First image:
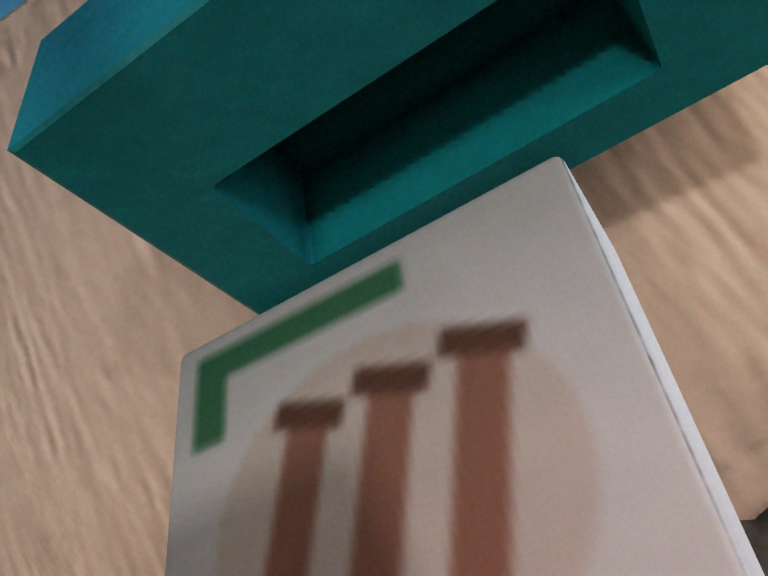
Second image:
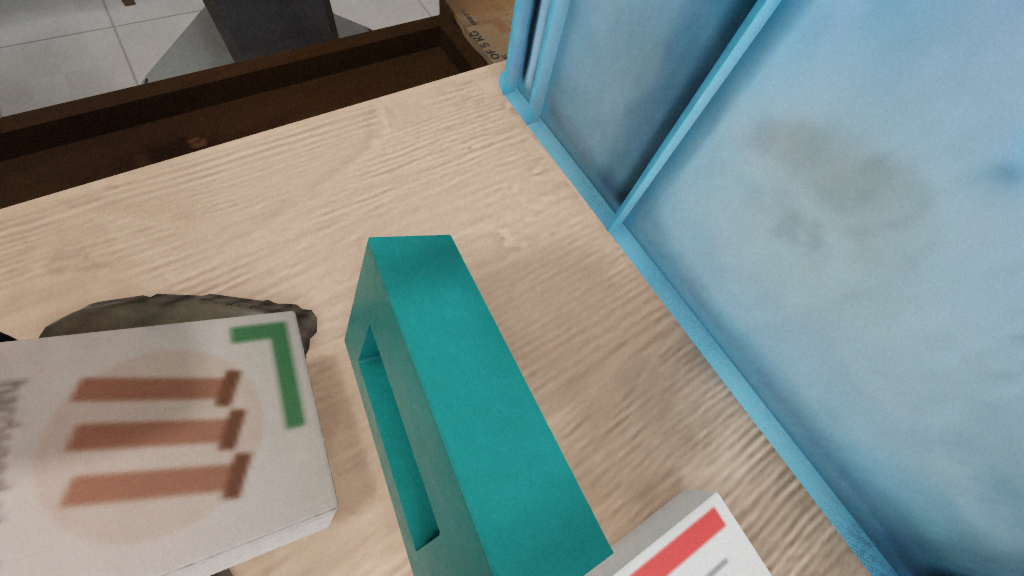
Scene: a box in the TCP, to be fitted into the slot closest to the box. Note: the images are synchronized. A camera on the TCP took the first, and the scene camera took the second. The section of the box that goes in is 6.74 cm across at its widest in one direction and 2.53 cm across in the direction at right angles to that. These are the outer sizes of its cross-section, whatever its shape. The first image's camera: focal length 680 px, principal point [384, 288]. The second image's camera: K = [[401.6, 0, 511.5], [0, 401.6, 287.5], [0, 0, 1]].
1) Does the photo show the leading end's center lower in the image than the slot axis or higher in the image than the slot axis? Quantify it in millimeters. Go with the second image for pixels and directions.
13.1 mm higher

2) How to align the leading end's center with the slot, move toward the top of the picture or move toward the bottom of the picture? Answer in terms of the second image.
down

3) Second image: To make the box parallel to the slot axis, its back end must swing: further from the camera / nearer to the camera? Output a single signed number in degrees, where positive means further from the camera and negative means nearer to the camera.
0

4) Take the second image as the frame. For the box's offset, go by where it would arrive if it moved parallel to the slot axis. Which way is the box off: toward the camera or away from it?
Away from the camera, 15.5 mm.

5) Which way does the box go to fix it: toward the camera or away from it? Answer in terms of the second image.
Toward the camera, 15.5 mm.

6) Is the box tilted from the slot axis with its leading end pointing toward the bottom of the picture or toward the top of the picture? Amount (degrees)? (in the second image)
0°

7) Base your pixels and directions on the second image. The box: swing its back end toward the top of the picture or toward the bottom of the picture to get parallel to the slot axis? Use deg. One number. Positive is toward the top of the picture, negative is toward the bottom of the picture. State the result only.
0

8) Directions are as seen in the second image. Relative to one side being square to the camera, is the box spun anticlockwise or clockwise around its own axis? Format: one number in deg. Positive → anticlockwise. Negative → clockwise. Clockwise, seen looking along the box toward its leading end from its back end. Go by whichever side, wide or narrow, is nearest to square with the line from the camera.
22

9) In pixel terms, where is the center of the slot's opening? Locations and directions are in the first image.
[431, 128]

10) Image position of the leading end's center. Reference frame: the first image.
[391, 303]

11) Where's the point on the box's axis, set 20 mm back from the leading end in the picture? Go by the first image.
[411, 415]

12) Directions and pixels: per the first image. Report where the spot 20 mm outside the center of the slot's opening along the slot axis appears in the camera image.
[458, 219]

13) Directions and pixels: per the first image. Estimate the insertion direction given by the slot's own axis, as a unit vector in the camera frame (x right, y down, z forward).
[-0.14, -0.77, 0.62]

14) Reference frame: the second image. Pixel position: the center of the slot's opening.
[391, 431]

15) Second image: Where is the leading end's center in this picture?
[311, 412]

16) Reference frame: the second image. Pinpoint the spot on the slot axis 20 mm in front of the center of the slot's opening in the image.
[325, 453]

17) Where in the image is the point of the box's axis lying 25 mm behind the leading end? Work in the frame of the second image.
[218, 436]

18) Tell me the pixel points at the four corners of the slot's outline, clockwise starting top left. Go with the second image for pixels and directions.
[369, 323], [440, 534], [416, 552], [358, 361]

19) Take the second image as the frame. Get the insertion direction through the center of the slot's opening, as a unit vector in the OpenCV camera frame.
[0.80, -0.11, 0.59]

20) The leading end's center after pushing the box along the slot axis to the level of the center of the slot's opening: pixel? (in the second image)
[371, 396]

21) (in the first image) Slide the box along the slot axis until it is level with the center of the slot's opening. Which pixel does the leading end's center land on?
[374, 216]

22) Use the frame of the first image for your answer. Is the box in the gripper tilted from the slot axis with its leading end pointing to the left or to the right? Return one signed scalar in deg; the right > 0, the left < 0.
0
